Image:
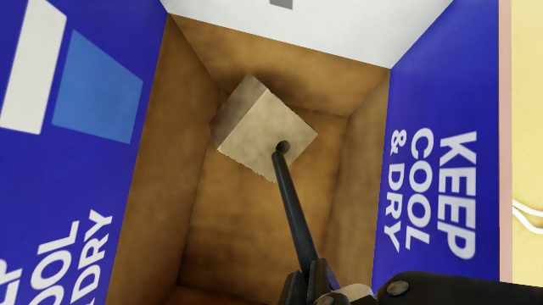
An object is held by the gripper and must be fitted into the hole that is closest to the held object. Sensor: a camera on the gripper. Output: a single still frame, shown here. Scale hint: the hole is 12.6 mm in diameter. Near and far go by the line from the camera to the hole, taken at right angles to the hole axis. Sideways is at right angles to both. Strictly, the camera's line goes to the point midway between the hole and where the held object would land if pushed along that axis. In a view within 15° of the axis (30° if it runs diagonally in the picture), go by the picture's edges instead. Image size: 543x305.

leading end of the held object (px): (277, 154)
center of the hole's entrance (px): (283, 147)
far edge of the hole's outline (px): (286, 152)
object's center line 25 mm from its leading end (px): (283, 176)
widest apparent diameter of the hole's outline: 16 px
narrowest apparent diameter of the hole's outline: 13 px
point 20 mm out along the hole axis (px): (293, 160)
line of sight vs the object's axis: 37°
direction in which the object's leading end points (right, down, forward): [-0.16, -0.57, 0.81]
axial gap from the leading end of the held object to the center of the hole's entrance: 8 mm
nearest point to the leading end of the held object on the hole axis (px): (286, 152)
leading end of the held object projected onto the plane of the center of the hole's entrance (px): (273, 149)
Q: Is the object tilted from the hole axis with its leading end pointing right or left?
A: right
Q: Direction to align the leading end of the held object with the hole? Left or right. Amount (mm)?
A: right, 7 mm
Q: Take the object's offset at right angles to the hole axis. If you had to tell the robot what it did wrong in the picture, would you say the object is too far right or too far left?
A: I'd say it's too far left.
